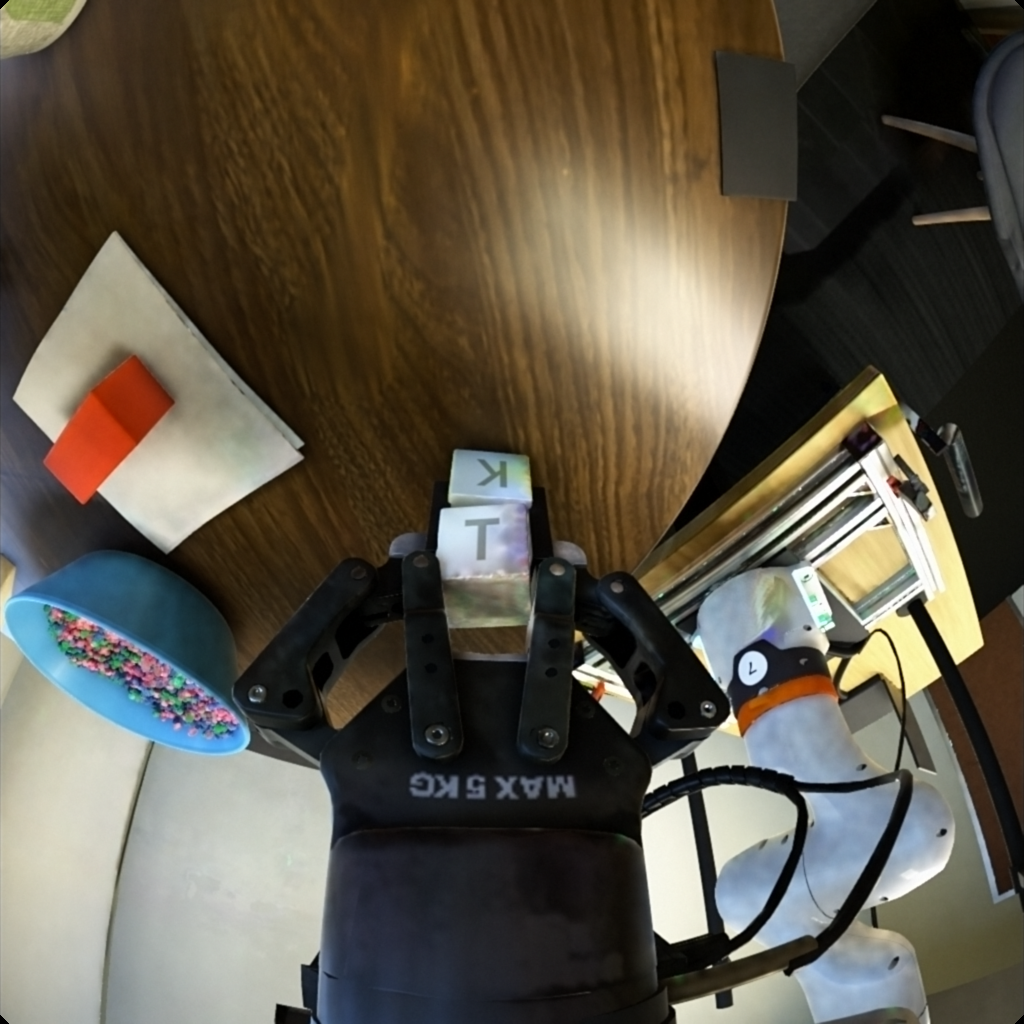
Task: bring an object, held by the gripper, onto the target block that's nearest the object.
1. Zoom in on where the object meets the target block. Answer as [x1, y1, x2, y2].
[410, 460, 590, 640]
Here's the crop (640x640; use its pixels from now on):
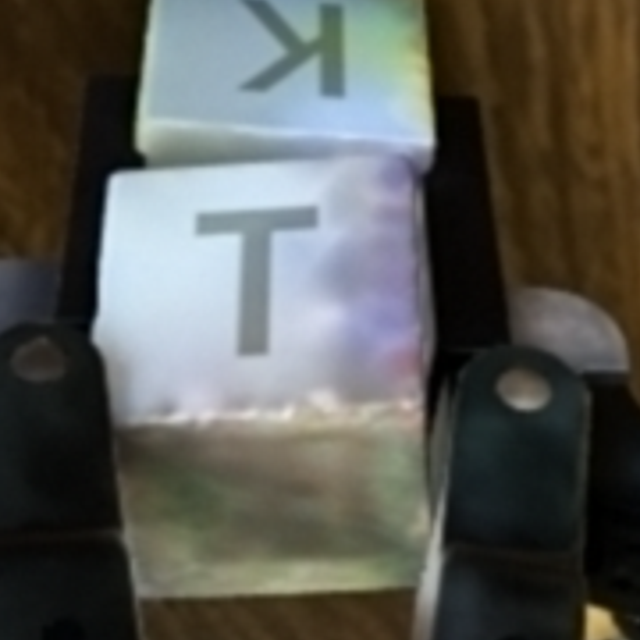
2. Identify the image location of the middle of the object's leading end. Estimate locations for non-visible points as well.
(274, 260)
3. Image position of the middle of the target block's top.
(274, 241)
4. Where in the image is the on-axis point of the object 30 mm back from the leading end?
(268, 506)
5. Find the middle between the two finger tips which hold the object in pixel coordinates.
(279, 146)
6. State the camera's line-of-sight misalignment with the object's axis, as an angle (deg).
48°
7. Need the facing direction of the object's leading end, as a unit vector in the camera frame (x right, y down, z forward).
[-0.01, -0.72, 0.70]
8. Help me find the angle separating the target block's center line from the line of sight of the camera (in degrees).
44°
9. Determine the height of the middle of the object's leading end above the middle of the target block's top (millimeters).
3.0 mm
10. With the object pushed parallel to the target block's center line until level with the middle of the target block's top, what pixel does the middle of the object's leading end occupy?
(275, 240)
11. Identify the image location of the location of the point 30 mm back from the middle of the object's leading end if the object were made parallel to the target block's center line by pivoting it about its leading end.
(268, 492)
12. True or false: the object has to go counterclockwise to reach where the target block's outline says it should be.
False.
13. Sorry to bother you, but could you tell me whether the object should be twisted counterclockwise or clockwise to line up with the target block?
Clockwise
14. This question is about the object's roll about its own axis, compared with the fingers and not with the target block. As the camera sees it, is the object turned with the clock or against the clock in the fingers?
against
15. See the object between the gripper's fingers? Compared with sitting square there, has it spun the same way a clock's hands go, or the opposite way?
It has spun the opposite way to a clock's hands, by 10°.
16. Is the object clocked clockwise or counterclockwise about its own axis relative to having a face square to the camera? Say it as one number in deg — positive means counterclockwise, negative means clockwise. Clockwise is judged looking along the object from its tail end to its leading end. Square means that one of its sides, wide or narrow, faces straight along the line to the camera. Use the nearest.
7
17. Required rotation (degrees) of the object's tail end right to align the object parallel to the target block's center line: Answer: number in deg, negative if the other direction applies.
0
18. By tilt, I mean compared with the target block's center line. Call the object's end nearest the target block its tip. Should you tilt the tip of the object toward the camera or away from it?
away
